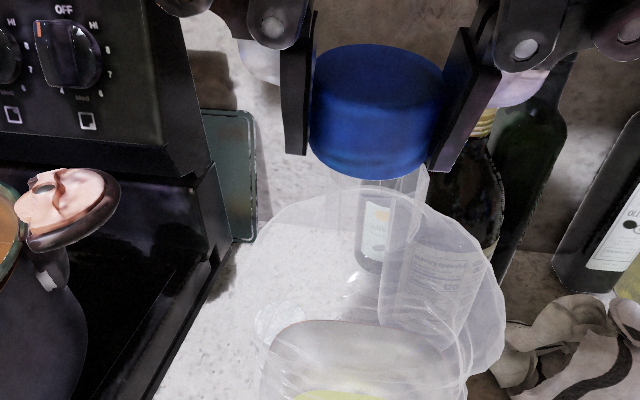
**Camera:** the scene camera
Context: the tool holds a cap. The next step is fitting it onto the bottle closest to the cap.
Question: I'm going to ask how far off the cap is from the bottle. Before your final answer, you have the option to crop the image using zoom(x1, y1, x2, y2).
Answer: zoom(260, 0, 470, 210)
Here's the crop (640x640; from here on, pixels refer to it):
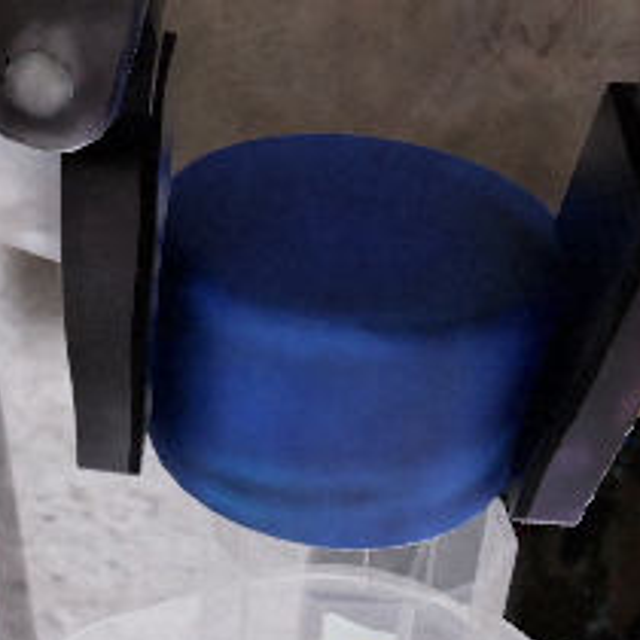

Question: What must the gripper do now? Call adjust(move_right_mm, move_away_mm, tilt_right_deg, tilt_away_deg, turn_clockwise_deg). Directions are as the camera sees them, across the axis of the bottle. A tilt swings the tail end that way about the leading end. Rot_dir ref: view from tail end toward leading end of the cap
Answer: adjust(4.1, -6.6, -5, 9, 0)
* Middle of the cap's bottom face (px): x=326, y=432
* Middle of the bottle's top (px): x=354, y=518
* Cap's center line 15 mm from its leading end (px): x=347, y=318
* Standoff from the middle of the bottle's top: 7.3 mm
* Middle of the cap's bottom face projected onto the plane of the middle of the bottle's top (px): x=321, y=487
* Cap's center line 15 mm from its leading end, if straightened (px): x=336, y=307
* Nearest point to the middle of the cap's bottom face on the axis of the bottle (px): x=360, y=462
